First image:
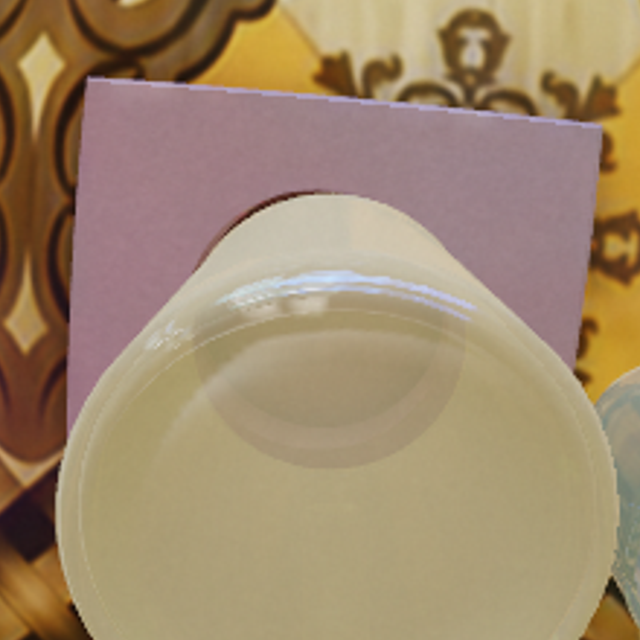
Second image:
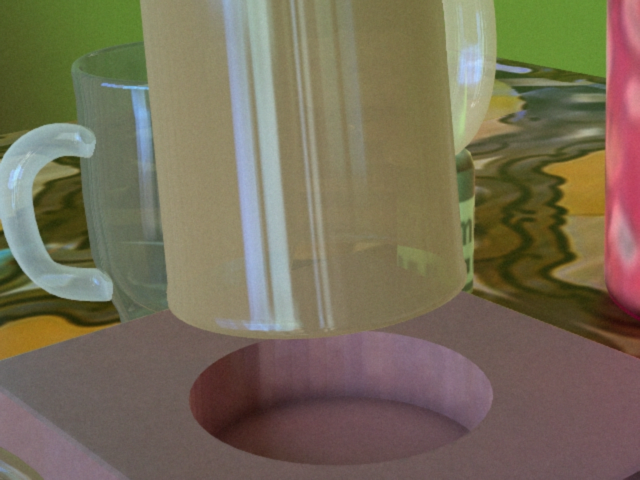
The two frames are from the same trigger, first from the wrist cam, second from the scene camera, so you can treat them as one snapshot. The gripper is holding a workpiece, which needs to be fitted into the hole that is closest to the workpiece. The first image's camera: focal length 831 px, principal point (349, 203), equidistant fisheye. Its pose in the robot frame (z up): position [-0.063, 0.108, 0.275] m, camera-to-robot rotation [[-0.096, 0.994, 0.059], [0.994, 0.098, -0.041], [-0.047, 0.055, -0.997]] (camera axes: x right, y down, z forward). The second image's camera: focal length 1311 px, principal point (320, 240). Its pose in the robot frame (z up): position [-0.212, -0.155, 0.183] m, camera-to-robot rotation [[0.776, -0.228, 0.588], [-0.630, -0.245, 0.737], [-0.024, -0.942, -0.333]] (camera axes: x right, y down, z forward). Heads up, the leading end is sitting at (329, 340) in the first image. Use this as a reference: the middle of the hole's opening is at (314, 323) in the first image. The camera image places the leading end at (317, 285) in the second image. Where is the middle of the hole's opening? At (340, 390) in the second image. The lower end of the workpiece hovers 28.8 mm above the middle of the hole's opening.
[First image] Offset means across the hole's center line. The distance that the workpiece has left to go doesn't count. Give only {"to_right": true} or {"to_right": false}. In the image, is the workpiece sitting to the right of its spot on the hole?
{"to_right": true}
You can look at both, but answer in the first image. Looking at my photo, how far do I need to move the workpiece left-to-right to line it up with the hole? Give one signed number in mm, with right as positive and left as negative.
-7 mm
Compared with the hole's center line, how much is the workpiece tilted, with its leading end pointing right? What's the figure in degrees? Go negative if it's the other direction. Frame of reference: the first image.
-4
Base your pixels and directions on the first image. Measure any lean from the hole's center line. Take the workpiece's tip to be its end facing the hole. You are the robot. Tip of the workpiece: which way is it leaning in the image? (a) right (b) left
b
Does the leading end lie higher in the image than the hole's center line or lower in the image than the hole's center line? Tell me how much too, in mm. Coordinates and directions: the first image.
higher, 1 mm
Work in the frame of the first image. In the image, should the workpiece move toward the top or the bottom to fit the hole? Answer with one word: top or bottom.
bottom
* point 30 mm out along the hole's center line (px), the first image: (305, 346)
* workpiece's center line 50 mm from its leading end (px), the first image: (331, 389)
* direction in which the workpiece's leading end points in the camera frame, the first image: [-0.03, -0.05, 1.00]
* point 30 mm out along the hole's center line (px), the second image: (338, 286)
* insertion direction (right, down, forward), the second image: [0.02, 0.94, 0.33]
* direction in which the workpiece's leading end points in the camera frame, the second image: [0.09, 0.95, 0.29]
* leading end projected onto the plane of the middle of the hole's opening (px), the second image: (319, 384)
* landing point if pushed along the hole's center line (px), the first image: (336, 319)
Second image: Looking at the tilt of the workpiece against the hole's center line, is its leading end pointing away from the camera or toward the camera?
toward
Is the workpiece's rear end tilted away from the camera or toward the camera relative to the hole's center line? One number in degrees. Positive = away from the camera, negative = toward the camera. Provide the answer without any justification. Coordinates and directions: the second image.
3
